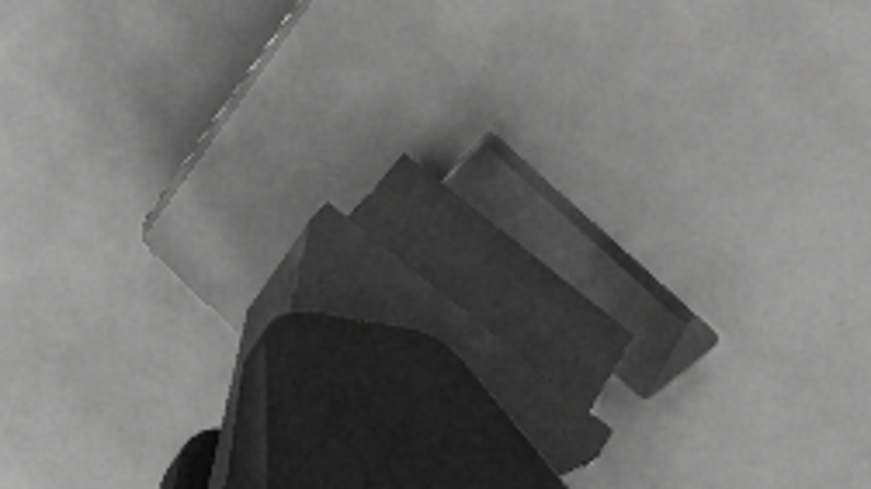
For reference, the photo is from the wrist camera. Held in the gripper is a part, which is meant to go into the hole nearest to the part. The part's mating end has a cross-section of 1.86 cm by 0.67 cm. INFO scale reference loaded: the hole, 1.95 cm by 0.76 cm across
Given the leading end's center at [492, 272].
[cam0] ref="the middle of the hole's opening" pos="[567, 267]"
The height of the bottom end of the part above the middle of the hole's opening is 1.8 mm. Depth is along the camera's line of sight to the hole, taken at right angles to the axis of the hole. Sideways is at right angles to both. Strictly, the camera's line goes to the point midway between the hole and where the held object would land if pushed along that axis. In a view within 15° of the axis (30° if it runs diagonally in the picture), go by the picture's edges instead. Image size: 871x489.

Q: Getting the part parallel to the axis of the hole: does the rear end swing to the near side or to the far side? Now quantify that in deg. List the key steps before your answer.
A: If it were straight, the part would be seen about 36° from end-on
It's seen about 42° from end-on
Its rear end leans 42 - 36 = 6° to the far side, so its leading end points to the near side
So: Near side, 6°

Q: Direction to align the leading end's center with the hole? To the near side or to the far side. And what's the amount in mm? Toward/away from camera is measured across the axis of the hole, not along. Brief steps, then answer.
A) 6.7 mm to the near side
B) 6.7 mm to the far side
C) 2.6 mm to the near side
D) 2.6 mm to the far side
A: Leading end at [492, 272], hole at [567, 267]
Gap along the axis ≈ 1.8 mm
Pushed straight in, it lands at [502, 260]
Its miss has a component of 32.5 px to the far side
Scale that way ≈ 12.58 px/mm
Offset = 32.5 / 12.58 = 2.6 mm
So: C

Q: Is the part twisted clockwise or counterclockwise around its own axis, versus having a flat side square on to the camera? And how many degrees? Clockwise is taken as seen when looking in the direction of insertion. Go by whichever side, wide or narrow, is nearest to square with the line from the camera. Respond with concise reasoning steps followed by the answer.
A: Across its leading end, its midline runs from [381, 184] to [605, 362]
Square to the camera, that would run from [377, 190] to [610, 357]
So it's rolled about 4° clockwise
So: Clockwise, 4°
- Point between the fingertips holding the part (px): [310, 406]
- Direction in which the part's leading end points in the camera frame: [0.51, -0.53, 0.68]
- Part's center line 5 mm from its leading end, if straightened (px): [462, 309]
